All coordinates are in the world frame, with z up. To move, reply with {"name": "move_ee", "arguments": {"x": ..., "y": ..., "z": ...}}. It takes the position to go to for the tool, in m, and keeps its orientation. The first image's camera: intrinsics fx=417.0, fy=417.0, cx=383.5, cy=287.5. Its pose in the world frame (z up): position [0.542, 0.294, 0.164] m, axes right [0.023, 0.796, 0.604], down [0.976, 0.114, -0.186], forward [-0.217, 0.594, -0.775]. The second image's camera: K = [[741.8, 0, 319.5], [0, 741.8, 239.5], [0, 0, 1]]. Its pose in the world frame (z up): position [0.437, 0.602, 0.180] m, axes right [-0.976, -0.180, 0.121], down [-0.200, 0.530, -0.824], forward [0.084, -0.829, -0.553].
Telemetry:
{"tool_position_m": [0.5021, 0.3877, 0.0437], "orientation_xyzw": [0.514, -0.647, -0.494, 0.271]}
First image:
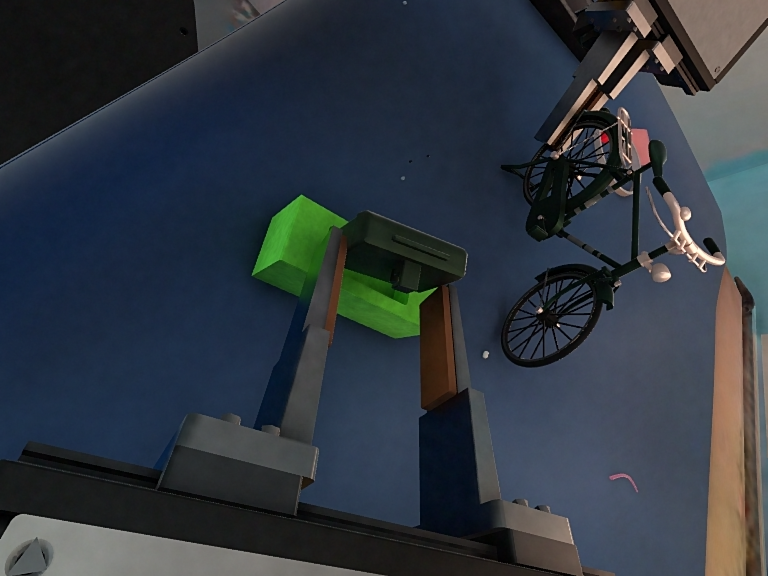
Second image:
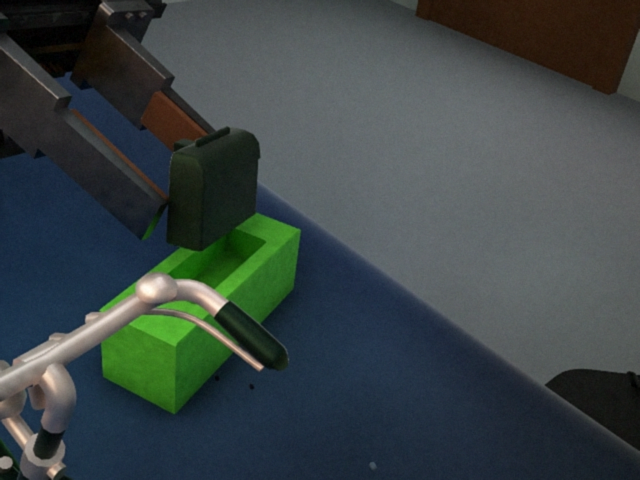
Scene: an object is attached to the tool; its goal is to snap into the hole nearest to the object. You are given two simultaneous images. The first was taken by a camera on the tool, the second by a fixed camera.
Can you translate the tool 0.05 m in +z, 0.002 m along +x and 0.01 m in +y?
{"name": "move_ee", "arguments": {"x": 0.5041, "y": 0.3977, "z": 0.0937}}
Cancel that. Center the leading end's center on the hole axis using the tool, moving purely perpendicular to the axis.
{"name": "move_ee", "arguments": {"x": 0.5004, "y": 0.3917, "z": 0.0437}}
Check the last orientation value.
[0.514, -0.647, -0.494, 0.271]
